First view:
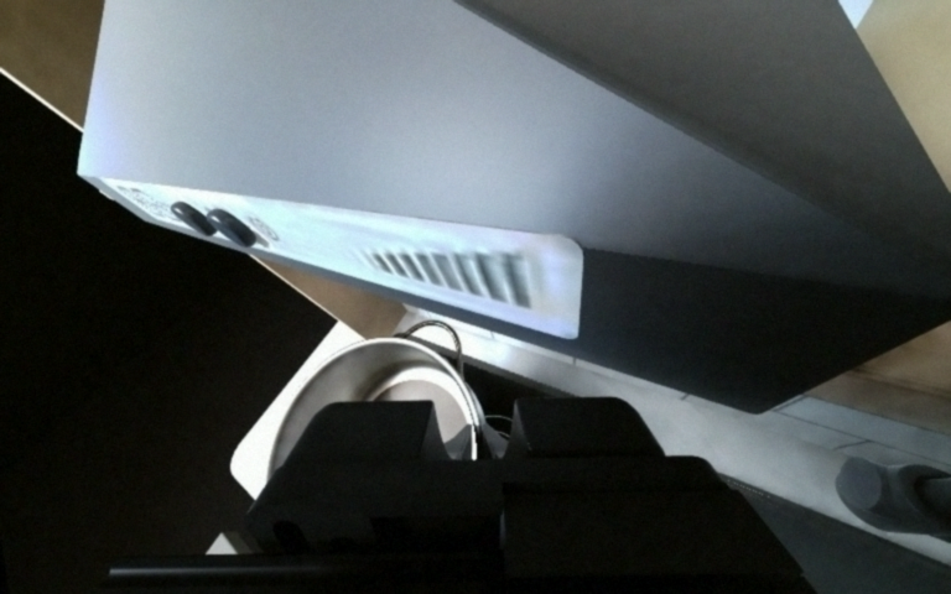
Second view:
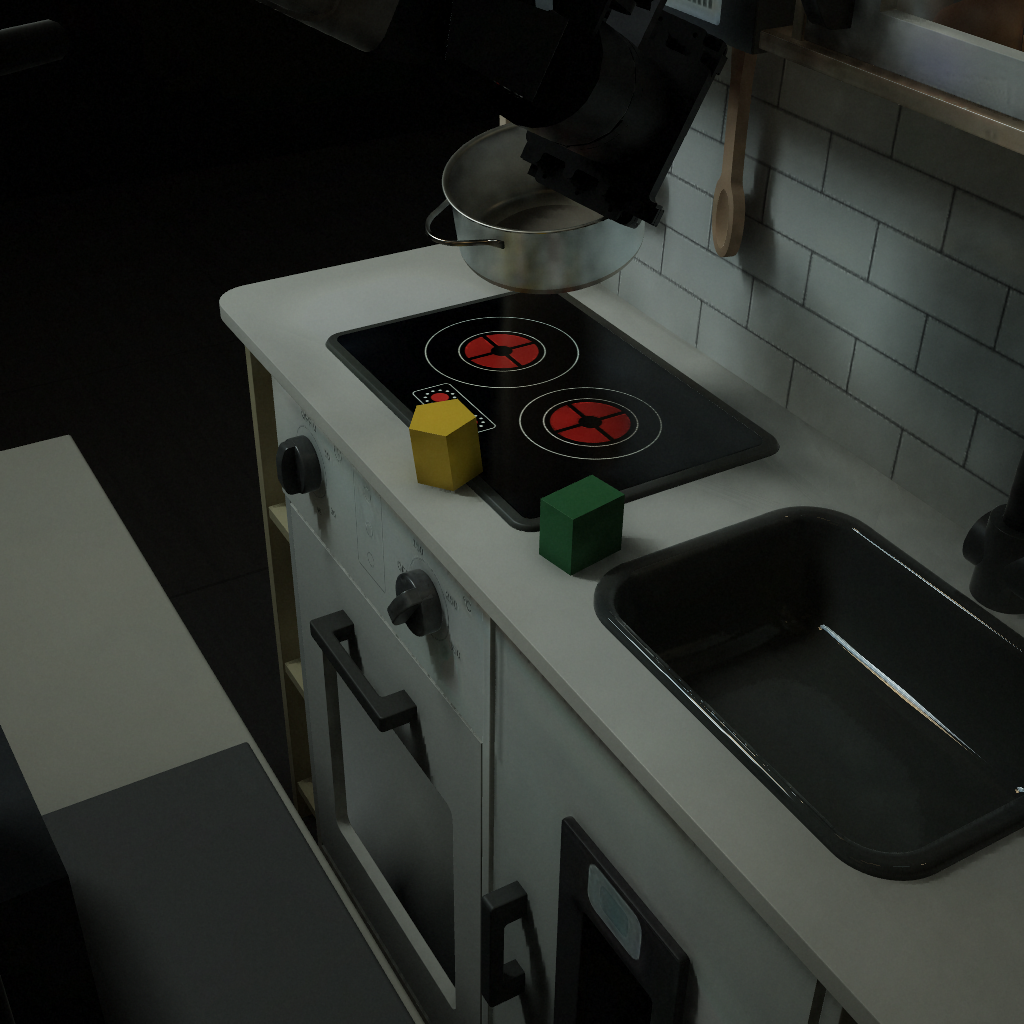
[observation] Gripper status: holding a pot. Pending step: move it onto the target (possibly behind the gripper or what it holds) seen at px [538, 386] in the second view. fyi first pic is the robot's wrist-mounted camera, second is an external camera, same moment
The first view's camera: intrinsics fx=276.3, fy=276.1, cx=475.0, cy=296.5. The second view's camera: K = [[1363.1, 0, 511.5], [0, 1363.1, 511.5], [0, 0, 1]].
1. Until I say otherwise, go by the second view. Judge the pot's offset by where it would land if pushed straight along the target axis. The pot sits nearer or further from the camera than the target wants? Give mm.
Nearer, 24.7 mm.
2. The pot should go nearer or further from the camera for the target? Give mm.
Further, 24.7 mm.
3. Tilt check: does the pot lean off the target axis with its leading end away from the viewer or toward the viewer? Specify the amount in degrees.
away, 12 deg
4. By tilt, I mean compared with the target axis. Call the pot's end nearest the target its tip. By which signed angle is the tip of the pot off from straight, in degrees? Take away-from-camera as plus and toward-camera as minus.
+12°
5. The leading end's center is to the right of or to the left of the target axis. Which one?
right
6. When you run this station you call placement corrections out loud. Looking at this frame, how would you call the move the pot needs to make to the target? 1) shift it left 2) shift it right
1
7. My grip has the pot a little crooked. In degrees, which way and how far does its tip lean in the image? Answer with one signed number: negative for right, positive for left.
-5°
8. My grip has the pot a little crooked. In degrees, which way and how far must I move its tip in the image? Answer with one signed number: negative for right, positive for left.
5°
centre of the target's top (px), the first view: [442, 443]
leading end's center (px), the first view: [409, 443]
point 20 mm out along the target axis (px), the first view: [435, 440]
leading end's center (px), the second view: [551, 245]
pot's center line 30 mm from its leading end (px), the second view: [548, 202]
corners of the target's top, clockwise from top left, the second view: [333, 336], [546, 285], [769, 441], [526, 520]
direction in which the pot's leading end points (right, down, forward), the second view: [0.09, 0.69, 0.72]
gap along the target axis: 110.8 mm
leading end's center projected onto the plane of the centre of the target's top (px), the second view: [546, 404]
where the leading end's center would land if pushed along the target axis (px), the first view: [458, 463]
